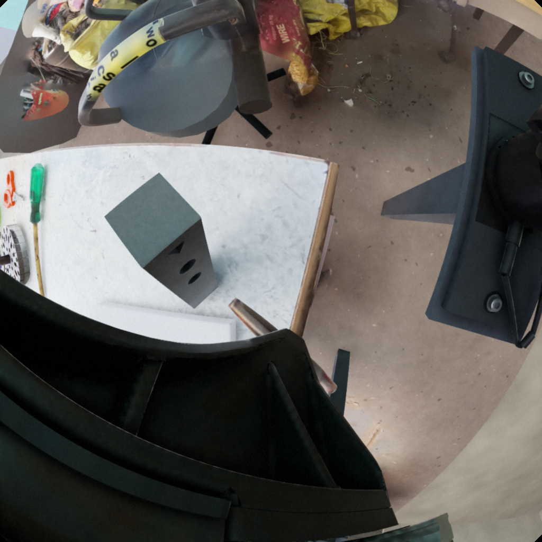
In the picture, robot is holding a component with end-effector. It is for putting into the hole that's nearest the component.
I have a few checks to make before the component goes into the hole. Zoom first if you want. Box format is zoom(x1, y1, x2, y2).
zoom(140, 230, 270, 360)
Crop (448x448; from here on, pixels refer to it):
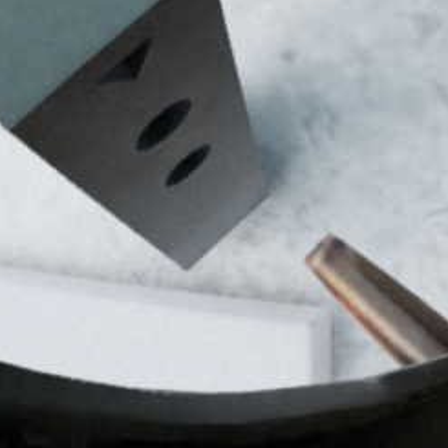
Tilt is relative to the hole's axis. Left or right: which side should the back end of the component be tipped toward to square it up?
Left
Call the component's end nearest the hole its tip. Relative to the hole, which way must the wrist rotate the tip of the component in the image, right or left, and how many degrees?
Right, 4 degrees
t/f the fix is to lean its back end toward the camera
true
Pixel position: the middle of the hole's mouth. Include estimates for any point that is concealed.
(164, 125)
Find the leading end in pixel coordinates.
(315, 246)
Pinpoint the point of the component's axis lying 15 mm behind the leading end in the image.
(402, 324)
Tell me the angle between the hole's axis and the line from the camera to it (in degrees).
72°
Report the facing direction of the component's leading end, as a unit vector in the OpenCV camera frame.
[-0.73, -0.68, -0.06]
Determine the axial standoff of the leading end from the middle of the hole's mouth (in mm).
26 mm
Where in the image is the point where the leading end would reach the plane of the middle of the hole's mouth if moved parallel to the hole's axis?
(182, 101)
